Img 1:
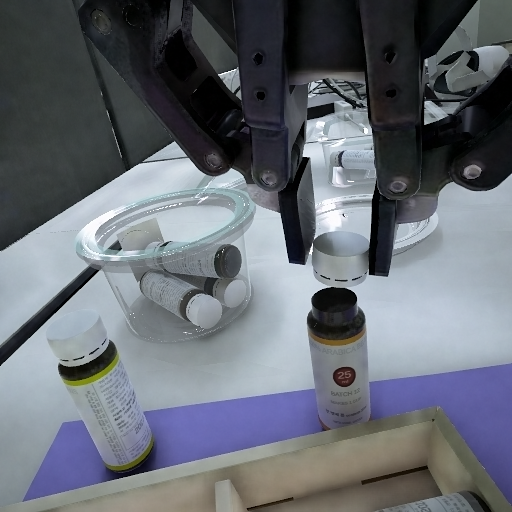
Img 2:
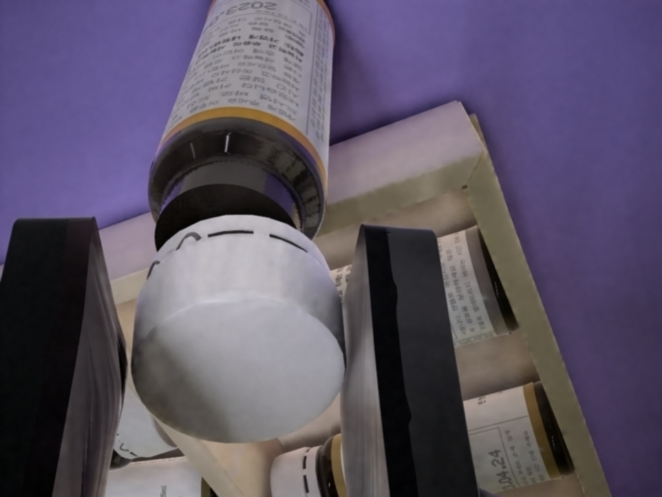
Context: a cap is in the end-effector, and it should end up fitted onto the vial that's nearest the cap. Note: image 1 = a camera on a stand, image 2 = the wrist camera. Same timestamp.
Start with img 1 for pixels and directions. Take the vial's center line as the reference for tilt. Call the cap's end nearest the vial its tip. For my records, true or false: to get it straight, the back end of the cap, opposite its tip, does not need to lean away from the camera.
False
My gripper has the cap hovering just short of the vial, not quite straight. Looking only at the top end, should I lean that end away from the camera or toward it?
Away from the camera.
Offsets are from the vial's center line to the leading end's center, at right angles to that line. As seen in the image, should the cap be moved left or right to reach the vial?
Left
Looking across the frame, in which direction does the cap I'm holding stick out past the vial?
To the right.
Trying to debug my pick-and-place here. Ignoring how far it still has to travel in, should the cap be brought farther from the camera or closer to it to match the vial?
Closer
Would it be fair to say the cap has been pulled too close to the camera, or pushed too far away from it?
pushed
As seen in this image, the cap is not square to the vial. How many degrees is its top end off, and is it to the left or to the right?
6 degrees, to the right
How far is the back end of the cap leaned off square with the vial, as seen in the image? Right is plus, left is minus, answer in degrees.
6°
